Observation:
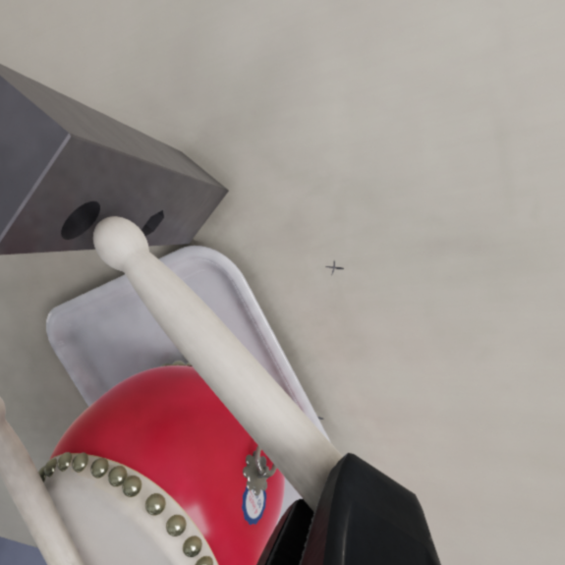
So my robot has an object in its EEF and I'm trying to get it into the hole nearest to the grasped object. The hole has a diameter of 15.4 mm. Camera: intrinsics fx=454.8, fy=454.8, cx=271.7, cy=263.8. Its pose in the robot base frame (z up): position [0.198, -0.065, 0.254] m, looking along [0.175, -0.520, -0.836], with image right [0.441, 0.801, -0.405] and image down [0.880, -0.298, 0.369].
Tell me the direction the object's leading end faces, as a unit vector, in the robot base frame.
[-0.84, -0.49, -0.22]
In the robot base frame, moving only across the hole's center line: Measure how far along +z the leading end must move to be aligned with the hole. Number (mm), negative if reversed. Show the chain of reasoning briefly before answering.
Move down in the image ≈ 3.8 mm, along [0.34, -0.64, 0.69]
Move farther from the camera ≈ 0.2 mm, along [0.33, -0.61, -0.73]
z: 3.8 × 0.69 + 0.2 × -0.73 = 2.5 mm
Answer: 2.5
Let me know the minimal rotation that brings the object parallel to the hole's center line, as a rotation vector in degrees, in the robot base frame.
[-6, 11, -2]
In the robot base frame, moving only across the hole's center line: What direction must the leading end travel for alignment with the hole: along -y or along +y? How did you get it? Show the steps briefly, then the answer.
Move down in the image ≈ 3.8 mm, along [0.34, -0.64, 0.69]
Move farther from the camera ≈ 0.2 mm, along [0.33, -0.61, -0.73]
y: 3.8 × -0.64 + 0.2 × -0.61 = -2.6 mm
Answer: -y
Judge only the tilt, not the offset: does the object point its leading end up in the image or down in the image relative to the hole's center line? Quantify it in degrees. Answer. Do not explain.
up, 7°
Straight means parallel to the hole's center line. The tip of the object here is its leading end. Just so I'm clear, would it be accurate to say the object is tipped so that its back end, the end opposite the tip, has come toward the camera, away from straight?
Yes
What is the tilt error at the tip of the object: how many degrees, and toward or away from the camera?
11° away from the camera
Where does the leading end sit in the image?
[103, 223]
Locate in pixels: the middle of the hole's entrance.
[81, 220]
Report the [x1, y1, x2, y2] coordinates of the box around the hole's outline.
[61, 201, 100, 239]
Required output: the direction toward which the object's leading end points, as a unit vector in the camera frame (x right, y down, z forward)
[-0.67, -0.68, 0.29]
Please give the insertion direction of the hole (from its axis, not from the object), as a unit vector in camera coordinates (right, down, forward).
[-0.77, -0.63, 0.09]
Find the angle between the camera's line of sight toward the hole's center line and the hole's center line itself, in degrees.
64°
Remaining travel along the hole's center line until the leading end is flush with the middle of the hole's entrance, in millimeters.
5.8 mm
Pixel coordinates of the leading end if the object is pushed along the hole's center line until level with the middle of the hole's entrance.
[89, 211]
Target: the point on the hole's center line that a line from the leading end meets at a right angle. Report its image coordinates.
[94, 232]
